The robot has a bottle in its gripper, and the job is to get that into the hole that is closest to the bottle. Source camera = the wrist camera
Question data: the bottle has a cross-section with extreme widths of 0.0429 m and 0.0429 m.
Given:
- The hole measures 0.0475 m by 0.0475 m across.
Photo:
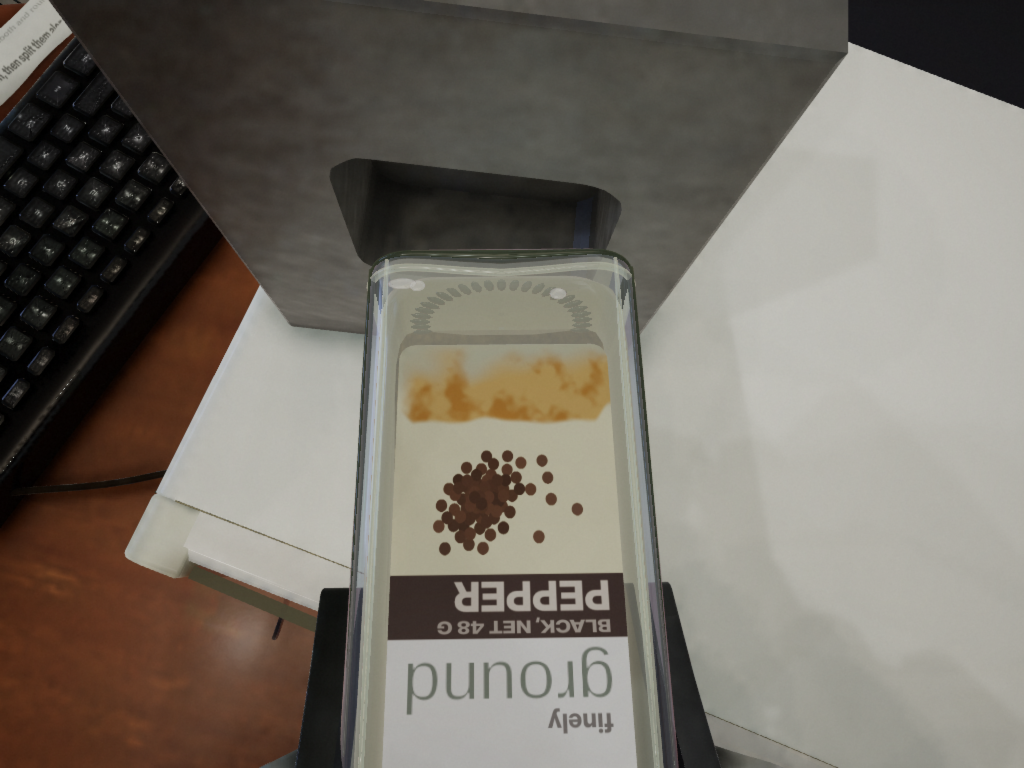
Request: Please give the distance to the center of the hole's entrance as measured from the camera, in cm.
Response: 14.4 cm
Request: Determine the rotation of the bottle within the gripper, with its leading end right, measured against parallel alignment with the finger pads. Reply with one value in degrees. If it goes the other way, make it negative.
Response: 1
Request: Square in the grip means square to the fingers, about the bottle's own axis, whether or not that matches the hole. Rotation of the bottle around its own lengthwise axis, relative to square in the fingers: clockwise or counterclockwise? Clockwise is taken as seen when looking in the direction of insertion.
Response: counterclockwise
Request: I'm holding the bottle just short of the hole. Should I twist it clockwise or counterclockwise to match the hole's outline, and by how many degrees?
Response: Clockwise, 3 degrees.
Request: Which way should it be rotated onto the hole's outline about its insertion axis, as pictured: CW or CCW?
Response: CW
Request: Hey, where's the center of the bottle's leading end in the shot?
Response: (501, 307)
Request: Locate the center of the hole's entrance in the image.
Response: (475, 236)
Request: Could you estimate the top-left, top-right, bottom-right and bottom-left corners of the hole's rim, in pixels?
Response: (320, 153), (631, 189), (586, 295), (362, 269)
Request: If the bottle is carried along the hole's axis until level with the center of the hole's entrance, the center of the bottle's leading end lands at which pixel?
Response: (508, 240)
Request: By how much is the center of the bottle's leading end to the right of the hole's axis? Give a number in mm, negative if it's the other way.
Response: 6
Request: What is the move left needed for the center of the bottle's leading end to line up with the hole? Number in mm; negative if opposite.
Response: 6
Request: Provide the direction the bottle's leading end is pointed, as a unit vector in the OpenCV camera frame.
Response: [-0.02, -0.92, 0.39]
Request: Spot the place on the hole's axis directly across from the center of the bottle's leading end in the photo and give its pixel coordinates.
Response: (467, 303)
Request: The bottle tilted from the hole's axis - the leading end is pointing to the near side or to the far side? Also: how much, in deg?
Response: 10 degrees to the far side
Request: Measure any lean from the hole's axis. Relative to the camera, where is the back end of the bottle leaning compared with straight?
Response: Toward the camera
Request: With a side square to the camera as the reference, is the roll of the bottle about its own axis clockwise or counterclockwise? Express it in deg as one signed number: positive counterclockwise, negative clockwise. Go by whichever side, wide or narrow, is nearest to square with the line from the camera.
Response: -1
